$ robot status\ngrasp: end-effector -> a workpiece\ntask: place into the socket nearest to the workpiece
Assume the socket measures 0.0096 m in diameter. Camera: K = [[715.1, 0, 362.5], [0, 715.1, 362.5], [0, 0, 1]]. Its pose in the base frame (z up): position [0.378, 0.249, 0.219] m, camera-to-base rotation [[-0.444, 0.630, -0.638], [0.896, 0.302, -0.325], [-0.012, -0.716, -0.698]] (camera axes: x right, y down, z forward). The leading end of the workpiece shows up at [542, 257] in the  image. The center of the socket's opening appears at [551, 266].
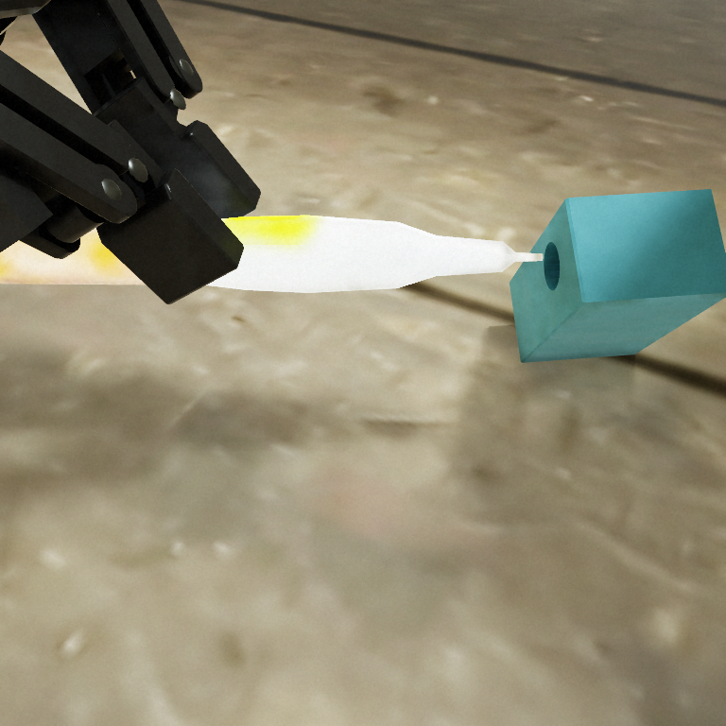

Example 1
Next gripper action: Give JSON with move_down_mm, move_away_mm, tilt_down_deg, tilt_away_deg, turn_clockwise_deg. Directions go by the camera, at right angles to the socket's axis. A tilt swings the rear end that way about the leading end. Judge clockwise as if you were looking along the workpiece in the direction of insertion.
{"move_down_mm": 1.9, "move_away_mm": 1.4, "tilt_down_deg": 5, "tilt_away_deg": -8, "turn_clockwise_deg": 0}
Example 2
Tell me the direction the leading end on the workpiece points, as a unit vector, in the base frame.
[-0.38, 0.92, 0.02]
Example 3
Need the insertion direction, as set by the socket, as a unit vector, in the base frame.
[-0.53, 0.85, 0.00]
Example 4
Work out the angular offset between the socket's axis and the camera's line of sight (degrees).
72
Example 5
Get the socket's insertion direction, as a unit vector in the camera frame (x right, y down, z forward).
[1.00, -0.07, 0.06]
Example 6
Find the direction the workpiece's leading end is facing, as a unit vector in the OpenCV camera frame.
[1.00, 0.02, -0.07]
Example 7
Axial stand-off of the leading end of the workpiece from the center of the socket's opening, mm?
2 mm
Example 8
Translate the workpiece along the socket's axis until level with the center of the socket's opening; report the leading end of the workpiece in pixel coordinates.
[553, 256]
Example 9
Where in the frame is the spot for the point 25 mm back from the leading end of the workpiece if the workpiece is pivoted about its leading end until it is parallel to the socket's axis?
[416, 265]
